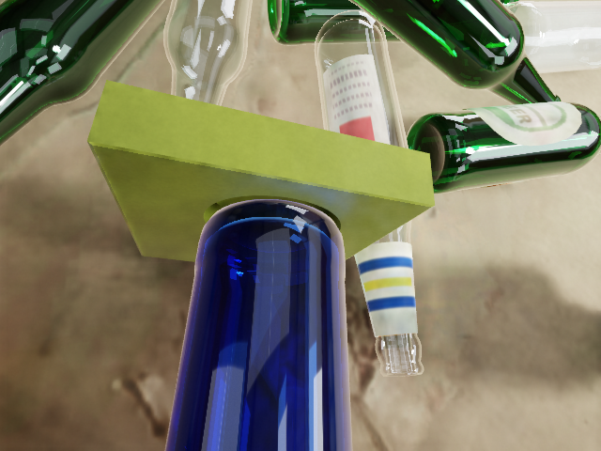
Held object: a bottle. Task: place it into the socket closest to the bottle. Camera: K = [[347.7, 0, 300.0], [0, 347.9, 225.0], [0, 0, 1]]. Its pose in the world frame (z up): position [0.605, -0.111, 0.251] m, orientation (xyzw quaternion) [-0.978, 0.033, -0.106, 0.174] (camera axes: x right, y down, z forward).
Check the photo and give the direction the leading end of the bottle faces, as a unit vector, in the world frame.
[0.14, 0.98, -0.12]
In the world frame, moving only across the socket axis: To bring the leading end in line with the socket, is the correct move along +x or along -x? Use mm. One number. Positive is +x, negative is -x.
0.3
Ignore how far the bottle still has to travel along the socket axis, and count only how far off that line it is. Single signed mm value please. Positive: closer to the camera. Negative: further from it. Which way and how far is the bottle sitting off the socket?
8.4
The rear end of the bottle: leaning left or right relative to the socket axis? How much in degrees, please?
right, 0.9°
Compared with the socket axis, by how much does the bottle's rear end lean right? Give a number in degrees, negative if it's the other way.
0.9
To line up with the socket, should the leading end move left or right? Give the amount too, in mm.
left, 0.6 mm
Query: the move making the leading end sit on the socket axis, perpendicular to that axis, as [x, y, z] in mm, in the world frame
[0.3, 0.0, -8.4]
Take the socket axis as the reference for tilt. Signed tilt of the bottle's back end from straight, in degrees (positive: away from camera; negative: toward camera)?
-6.9°
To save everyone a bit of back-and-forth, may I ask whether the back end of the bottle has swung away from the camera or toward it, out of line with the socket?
Toward
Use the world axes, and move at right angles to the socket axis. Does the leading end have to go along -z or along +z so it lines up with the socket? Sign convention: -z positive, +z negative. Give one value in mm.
8.4
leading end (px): (273, 229)
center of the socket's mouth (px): (272, 225)
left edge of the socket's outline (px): (204, 220)
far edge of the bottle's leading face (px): (271, 253)
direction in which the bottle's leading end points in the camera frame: [0.02, -0.88, 0.47]
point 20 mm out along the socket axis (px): (269, 266)
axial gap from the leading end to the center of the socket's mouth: 5.0 mm
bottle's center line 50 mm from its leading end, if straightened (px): (264, 346)
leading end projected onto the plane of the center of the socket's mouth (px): (274, 219)
